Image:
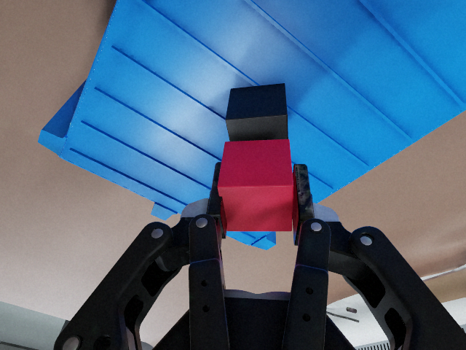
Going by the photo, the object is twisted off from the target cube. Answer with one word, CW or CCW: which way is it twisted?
CW
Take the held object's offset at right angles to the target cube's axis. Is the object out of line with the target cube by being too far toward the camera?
No
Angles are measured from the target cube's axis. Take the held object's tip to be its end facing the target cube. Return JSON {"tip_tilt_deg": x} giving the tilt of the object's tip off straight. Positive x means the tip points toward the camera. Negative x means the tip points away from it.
{"tip_tilt_deg": -2}
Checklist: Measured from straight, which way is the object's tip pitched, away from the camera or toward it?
The tip is pitched 2° away from the camera.
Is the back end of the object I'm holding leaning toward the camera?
Yes.
